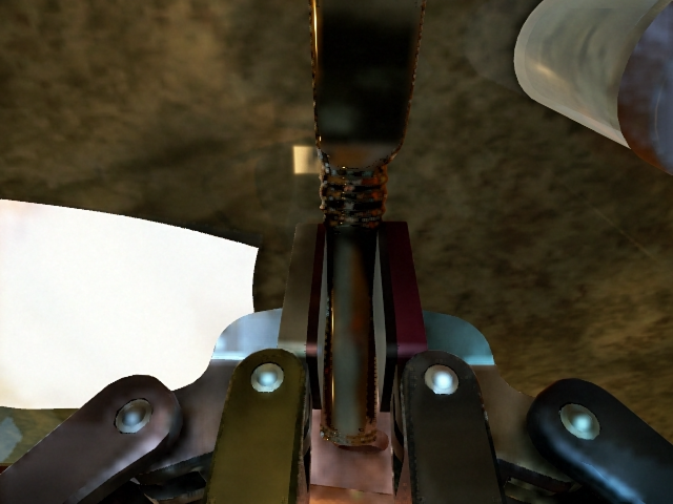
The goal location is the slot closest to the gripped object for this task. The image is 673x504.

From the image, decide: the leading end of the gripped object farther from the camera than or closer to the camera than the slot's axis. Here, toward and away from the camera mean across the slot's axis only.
Closer
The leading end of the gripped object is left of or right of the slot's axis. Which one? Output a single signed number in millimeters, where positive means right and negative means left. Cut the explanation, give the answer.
-4.6
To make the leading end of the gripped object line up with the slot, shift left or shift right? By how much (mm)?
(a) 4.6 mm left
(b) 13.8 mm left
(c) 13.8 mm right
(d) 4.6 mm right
d
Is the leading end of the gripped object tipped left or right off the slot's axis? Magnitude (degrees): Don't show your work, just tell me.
Left, 1°
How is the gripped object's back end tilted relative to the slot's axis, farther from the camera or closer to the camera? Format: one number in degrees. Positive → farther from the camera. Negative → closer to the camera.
11
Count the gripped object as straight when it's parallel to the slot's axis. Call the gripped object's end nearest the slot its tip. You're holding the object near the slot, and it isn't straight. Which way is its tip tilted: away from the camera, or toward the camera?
toward
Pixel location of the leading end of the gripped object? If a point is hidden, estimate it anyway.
[348, 436]
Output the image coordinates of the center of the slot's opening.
[360, 439]
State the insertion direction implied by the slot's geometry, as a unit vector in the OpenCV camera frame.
[0.04, 0.66, 0.75]
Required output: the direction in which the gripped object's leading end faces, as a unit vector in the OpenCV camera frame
[0.01, 0.79, 0.61]
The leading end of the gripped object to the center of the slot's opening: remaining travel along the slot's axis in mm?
10.7 mm
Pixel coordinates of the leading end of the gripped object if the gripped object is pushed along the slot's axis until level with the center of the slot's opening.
[348, 445]
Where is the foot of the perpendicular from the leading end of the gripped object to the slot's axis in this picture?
[360, 430]
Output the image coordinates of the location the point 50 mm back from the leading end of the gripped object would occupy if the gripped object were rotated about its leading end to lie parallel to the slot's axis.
[345, 379]
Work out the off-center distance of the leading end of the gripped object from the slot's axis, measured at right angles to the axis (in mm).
5.1 mm
